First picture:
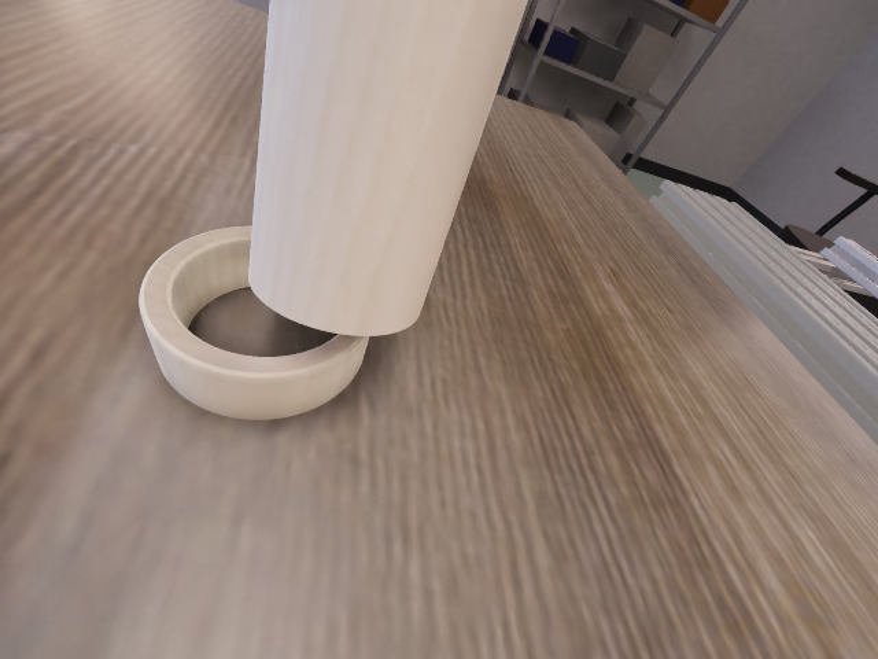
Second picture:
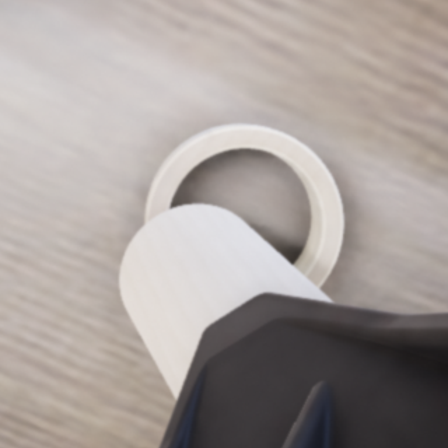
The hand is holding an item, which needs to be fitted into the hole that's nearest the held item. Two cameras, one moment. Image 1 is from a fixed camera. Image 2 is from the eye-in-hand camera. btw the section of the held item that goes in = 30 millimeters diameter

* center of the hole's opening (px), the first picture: [270, 287]
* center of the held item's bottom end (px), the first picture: [341, 288]
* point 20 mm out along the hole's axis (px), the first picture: [270, 197]
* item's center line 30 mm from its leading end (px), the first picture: [381, 103]
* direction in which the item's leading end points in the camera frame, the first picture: [-0.32, 0.82, 0.48]
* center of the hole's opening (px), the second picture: [245, 226]
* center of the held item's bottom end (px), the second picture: [193, 275]
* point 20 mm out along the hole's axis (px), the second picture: [255, 239]
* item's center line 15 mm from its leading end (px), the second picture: [213, 301]
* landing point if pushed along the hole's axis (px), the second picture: [191, 268]
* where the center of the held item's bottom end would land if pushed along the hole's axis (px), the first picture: [335, 320]
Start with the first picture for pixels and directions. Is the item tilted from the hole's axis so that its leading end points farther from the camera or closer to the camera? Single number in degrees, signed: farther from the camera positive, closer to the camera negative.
-15
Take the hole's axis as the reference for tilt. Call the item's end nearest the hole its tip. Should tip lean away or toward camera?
away
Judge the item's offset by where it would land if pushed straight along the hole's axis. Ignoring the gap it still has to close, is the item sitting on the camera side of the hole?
Yes
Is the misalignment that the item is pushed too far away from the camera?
No
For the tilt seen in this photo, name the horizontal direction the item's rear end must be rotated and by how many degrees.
Left, 4°
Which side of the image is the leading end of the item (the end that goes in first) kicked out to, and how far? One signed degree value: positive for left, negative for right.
4°
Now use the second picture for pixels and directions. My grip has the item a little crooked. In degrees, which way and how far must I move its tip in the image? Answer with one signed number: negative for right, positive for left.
-13°
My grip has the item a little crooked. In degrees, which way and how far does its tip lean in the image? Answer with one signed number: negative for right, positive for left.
13°
